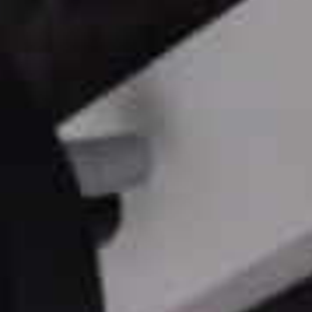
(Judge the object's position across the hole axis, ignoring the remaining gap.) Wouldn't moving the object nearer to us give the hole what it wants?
No

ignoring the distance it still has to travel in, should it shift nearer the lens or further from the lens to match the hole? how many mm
further from the lens, 7.6 mm

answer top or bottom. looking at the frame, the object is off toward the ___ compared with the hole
top

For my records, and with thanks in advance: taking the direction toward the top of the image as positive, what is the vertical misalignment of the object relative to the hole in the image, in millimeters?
+2.8 mm

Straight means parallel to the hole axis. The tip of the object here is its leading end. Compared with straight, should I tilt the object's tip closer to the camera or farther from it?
Farther from the camera.

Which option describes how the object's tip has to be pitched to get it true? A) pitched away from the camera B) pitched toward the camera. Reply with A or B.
A
